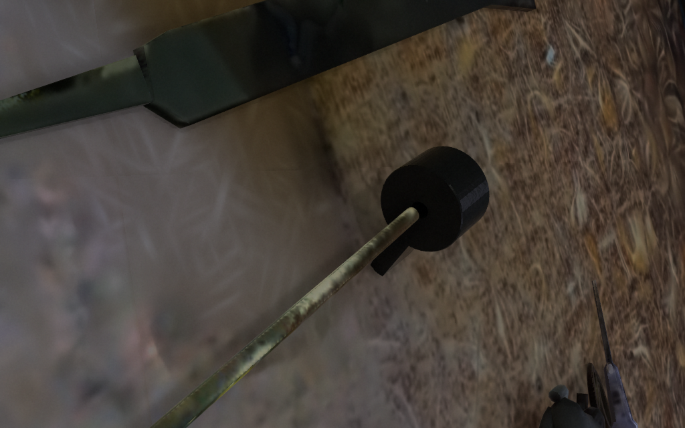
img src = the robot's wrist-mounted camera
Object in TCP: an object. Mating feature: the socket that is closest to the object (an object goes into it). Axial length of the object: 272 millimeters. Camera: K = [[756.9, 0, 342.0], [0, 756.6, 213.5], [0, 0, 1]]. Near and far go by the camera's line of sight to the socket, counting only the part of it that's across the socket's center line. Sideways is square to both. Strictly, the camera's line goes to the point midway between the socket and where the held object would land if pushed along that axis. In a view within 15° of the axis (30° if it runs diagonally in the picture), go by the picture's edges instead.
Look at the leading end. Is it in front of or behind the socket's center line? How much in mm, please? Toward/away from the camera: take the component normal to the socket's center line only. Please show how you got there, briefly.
Leading end at [412, 214], socket at [419, 209]
Gap along the axis ≈ 6.1 mm
Pushed straight in, it lands at [422, 206]
Its miss has a component of 4.2 px toward the viewer
Scale that way ≈ 2.55 px/mm
Offset = 4.2 / 2.55 = 1.6 mm
=> In front, 1.6 mm

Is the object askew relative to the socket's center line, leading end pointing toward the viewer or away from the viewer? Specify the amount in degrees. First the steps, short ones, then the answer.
If it were straight, the object would be seen about 38° from end-on
It's seen about 42° from end-on
Its back end leans 42 - 38 = 4° away from the viewer, so its leading end points toward the viewer
=> Toward, 4°

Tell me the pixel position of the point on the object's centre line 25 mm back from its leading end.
[365, 250]

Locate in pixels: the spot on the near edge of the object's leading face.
[417, 210]

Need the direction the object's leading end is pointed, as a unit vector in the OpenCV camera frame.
[0.60, -0.40, 0.69]

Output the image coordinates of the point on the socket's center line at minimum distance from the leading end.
[409, 217]

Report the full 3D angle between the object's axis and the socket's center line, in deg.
4°
